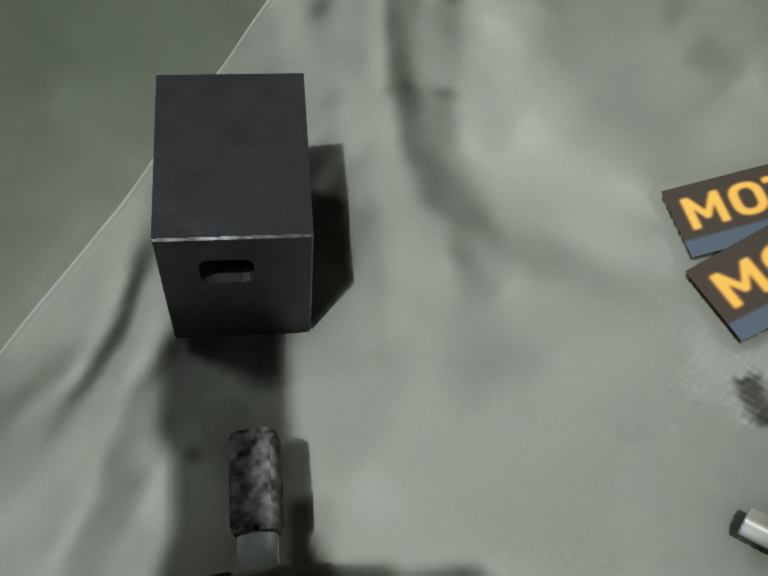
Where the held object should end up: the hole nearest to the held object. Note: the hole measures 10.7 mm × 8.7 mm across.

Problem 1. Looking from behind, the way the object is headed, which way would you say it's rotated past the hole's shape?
Counterclockwise.

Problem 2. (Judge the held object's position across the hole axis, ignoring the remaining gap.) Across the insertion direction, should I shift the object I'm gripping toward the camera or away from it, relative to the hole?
I should shift it toward the camera.

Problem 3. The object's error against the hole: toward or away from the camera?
Away

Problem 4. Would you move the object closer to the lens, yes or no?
Yes

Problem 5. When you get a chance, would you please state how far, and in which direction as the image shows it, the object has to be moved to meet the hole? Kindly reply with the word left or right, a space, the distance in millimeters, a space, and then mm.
left 4.7 mm

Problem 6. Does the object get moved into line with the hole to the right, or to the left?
left

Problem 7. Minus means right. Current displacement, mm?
-4.7 mm
